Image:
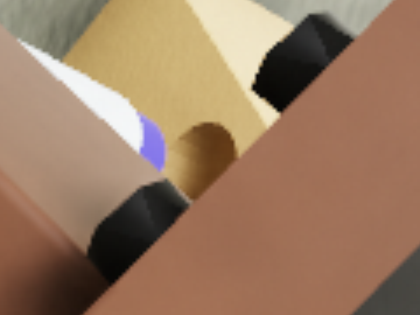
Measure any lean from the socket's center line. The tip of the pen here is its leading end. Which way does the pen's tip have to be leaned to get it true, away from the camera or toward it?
Toward
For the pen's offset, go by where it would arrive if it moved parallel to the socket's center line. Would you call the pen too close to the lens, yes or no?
No
